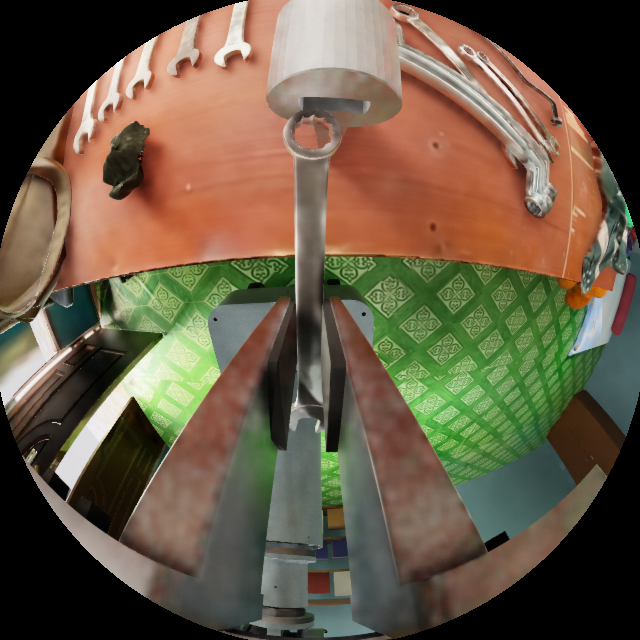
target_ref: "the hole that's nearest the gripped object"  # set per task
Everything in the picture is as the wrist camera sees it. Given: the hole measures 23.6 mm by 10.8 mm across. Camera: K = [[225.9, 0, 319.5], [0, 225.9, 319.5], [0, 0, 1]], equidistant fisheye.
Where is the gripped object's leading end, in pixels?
[313, 111]
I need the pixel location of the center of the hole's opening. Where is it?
[334, 104]
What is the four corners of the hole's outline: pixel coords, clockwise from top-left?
[297, 97], [372, 101], [365, 114], [299, 110]
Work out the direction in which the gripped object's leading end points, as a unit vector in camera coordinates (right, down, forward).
[0.02, -0.90, -0.44]
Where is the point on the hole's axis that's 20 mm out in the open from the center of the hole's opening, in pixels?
[332, 154]
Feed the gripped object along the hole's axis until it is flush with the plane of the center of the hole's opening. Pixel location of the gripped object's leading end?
[313, 107]
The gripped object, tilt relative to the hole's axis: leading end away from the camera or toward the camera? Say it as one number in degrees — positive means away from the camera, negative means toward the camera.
-1
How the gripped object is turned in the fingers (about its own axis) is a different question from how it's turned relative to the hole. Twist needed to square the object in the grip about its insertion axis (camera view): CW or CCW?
CCW
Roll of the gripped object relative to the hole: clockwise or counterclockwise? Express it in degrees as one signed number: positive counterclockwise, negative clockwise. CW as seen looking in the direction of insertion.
-5
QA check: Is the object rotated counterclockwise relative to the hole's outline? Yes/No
No
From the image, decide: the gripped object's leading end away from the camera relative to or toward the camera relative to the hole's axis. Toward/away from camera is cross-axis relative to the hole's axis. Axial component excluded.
away
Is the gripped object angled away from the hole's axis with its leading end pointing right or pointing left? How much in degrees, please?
0 deg
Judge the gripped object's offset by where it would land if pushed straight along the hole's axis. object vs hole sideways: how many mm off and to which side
7 mm, left
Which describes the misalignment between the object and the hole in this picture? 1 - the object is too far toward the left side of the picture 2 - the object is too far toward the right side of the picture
1
